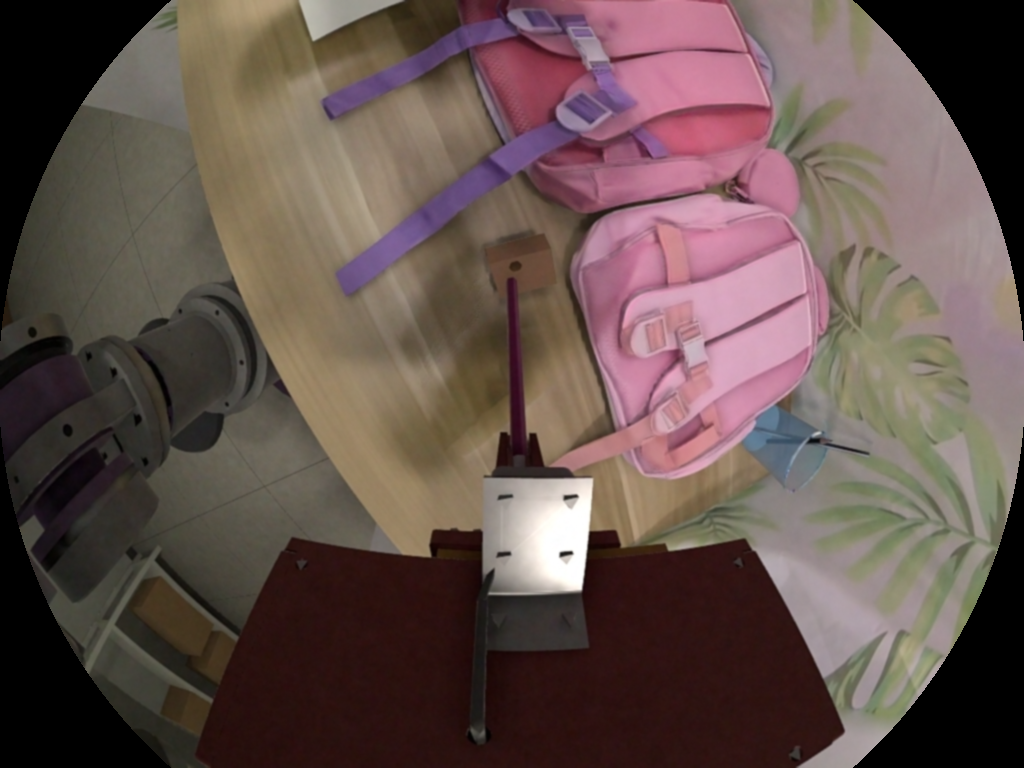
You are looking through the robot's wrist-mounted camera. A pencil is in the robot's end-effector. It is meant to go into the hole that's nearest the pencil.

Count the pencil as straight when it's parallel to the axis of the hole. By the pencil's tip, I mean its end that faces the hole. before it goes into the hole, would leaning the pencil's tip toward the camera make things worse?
no
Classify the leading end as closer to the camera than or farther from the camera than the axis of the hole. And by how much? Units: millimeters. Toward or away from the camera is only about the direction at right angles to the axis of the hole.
4.0 mm farther
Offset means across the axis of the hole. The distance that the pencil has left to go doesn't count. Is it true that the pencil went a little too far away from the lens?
Yes
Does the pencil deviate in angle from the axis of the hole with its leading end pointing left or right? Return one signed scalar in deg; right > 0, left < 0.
7
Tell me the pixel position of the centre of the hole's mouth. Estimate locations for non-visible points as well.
(515, 266)
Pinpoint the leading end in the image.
(511, 281)
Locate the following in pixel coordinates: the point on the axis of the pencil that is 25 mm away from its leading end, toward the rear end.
(512, 300)
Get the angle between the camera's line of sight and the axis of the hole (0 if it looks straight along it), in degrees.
37
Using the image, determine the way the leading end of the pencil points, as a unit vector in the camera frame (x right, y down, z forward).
[-0.03, -0.77, 0.63]
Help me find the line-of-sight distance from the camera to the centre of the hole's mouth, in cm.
27.8 cm
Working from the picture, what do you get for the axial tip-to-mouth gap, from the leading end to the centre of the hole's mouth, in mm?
11.5
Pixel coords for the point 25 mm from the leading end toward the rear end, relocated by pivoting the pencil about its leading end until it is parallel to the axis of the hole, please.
(517, 302)
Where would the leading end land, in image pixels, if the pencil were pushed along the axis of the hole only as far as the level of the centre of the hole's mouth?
(509, 272)
